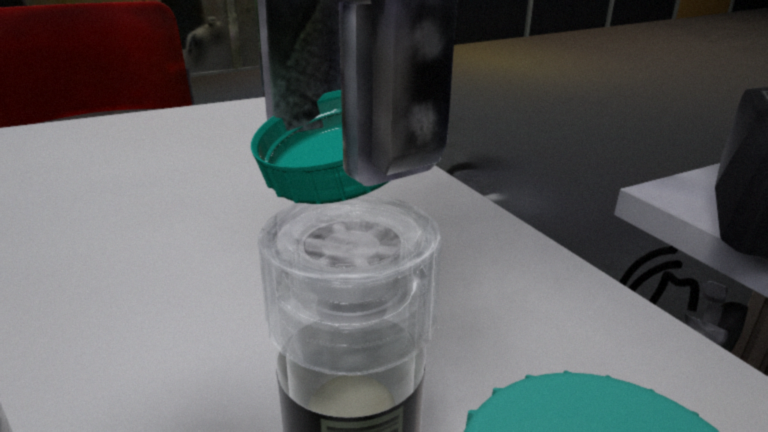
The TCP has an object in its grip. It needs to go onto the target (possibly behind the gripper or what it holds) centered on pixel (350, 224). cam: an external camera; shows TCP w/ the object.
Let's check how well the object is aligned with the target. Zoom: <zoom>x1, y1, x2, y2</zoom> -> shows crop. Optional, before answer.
<zoom>190, 20, 480, 310</zoom>
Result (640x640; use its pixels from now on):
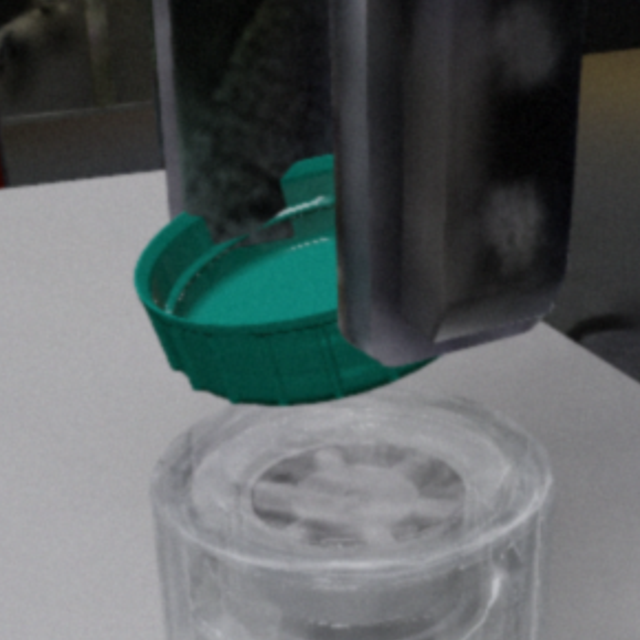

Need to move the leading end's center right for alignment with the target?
Yes

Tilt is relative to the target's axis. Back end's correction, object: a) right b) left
a

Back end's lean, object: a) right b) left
b

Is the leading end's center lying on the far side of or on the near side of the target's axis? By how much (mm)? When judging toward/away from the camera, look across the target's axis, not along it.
Far side, 9 mm

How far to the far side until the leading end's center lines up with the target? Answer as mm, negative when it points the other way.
-9

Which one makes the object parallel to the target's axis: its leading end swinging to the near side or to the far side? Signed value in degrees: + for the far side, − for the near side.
-8

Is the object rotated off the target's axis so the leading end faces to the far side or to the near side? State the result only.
Far side

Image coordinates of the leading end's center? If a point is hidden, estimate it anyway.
[335, 316]

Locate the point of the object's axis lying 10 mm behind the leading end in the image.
[314, 241]

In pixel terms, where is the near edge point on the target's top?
[357, 538]

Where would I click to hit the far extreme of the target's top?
[352, 381]

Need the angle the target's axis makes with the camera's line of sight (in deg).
62 deg

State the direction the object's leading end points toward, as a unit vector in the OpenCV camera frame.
[0.20, 0.79, 0.58]

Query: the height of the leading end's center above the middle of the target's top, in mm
13 mm

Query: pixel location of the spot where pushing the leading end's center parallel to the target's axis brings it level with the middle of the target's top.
[338, 415]
